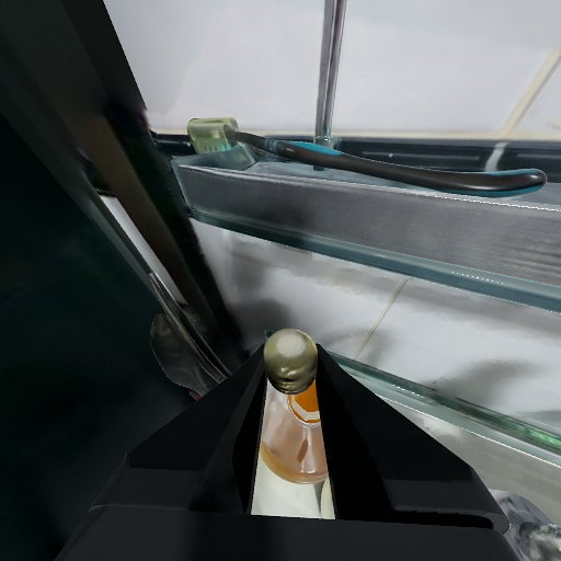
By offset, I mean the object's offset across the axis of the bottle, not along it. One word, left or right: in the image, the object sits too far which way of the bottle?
left
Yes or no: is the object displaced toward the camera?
No
